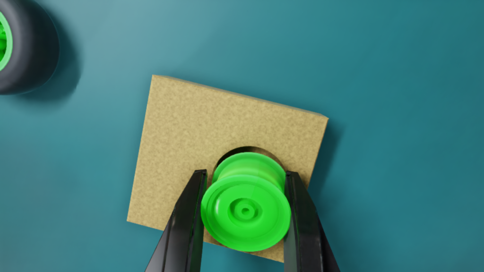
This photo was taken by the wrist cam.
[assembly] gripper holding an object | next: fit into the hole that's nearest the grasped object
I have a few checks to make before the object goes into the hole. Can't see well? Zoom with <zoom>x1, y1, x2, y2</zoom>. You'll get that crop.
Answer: <zoom>180, 80, 340, 240</zoom>
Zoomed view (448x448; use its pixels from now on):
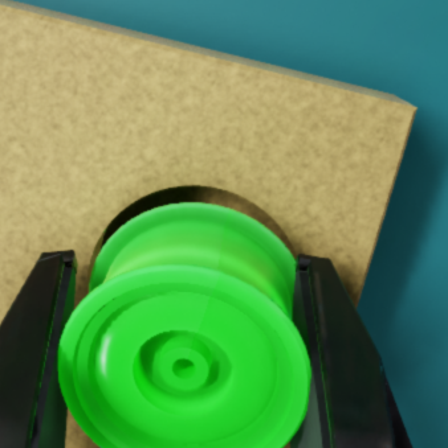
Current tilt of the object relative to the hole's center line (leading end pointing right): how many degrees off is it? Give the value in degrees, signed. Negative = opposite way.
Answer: 1
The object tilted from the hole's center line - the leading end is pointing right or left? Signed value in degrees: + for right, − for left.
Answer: 1
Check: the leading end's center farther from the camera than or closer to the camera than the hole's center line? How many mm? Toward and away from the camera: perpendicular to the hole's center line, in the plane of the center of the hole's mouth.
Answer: 0 mm
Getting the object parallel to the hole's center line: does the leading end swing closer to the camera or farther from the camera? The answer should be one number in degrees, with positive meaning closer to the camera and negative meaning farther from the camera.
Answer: -11
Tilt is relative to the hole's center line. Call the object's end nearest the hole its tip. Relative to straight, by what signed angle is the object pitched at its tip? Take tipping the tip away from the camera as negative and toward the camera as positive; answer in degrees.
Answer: +11°
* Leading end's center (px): x=197, y=301
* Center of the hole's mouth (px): x=193, y=290
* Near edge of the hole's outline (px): x=209, y=186
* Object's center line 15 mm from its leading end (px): x=186, y=356
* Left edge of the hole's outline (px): x=87, y=273
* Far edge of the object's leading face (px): x=183, y=390
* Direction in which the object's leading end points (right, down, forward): [0.13, -0.35, 0.93]
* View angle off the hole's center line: 20°
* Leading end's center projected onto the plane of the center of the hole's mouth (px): x=198, y=293
